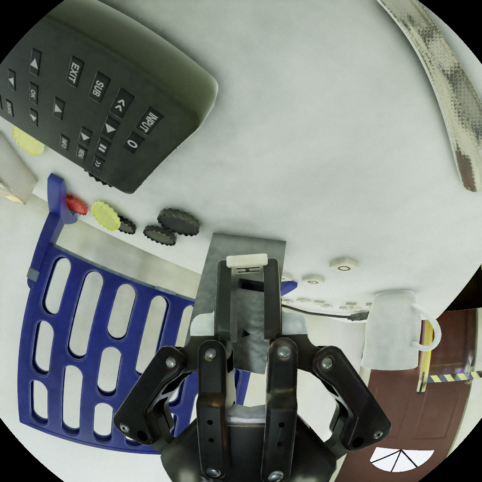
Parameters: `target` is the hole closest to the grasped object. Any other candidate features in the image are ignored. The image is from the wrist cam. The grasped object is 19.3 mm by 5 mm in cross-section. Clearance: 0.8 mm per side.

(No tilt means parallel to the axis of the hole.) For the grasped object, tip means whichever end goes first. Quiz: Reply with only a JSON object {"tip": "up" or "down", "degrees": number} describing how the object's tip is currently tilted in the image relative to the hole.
{"tip": "up", "degrees": 3}

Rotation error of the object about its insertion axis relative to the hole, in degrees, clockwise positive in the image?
-13

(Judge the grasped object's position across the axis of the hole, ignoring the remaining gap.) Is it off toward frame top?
Yes

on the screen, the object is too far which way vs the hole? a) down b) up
b
